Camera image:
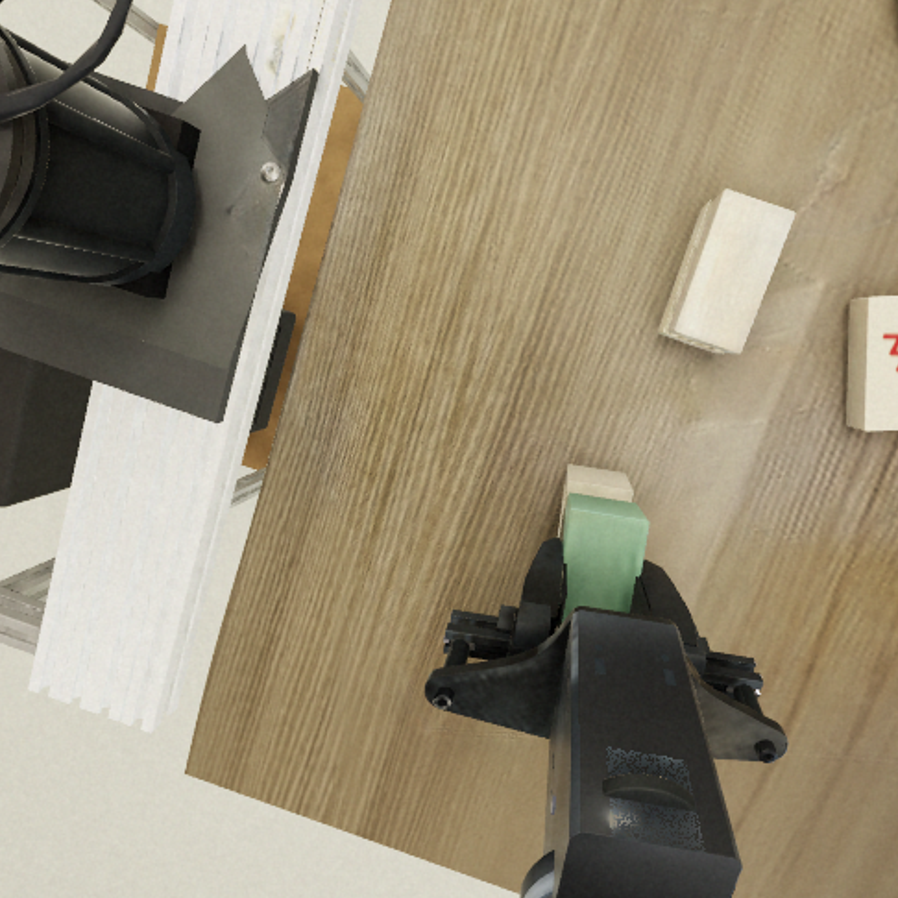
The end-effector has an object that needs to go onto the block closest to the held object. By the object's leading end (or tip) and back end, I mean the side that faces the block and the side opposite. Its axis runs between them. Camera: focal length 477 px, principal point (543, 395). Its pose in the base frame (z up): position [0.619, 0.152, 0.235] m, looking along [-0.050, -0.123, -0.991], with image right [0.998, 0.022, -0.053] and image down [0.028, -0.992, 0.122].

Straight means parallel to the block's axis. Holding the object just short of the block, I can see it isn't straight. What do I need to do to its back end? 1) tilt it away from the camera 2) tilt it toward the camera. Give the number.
1

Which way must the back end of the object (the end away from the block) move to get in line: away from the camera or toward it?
Away from the camera

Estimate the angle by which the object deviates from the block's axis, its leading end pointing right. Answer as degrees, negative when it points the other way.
-2

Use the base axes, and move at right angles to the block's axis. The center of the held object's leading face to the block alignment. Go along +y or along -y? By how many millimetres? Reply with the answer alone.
+y, 4.2 mm

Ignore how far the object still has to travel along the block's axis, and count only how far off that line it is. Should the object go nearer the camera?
Yes

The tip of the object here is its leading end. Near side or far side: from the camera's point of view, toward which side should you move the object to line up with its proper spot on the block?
Near side

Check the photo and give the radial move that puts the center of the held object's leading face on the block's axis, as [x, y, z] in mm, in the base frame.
[-0.8, 4.2, 0.0]

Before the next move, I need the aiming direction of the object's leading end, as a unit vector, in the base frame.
[-0.02, -0.08, -1.00]

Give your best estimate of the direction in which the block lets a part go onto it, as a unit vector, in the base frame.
[0.00, 0.00, -1.00]

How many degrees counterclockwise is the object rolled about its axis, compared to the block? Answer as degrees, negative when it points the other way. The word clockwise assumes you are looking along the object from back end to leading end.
0

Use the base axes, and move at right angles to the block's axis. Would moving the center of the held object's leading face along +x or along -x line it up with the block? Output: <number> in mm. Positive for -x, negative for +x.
0.8
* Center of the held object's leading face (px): (591, 564)
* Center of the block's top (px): (589, 551)
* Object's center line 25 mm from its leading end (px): (596, 589)
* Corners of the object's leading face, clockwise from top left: (568, 491), (637, 502), (614, 636), (546, 625)
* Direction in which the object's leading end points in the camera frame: [0.03, -0.04, 1.00]
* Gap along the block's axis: 3.8 mm
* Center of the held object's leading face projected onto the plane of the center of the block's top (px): (591, 560)
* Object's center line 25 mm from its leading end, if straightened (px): (594, 594)
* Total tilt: 5°
